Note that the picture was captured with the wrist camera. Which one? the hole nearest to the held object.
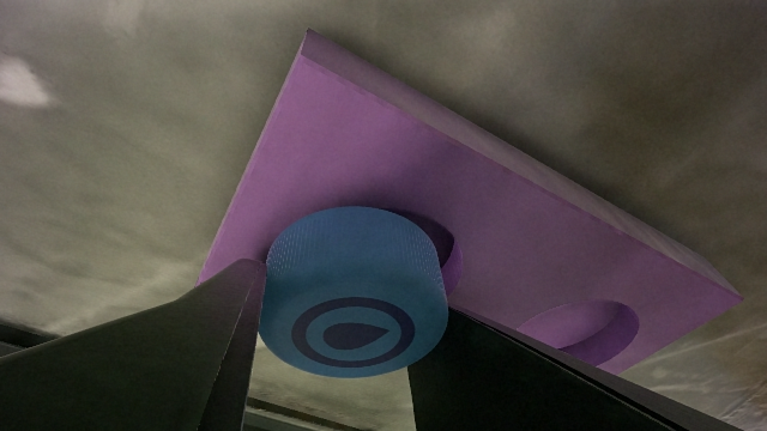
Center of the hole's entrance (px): (379, 274)
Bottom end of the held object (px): (353, 272)
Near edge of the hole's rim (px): (378, 208)
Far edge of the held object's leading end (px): (357, 322)
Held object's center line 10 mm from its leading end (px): (354, 315)
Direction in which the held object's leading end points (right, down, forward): [-0.06, -0.64, 0.76]
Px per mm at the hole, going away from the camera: 3.3
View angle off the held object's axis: 48°
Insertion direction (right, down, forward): [-0.07, -0.63, 0.78]
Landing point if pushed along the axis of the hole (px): (353, 261)
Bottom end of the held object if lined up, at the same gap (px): (380, 285)

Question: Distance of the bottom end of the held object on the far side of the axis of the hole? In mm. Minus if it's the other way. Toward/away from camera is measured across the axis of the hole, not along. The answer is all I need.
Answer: -4.3

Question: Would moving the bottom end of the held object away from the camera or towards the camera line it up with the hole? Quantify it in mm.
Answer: Away, 4.3 mm

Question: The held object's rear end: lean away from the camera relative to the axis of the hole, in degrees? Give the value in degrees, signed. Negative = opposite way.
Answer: 1

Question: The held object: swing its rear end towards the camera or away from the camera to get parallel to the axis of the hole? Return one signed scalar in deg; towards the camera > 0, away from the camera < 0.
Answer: 1
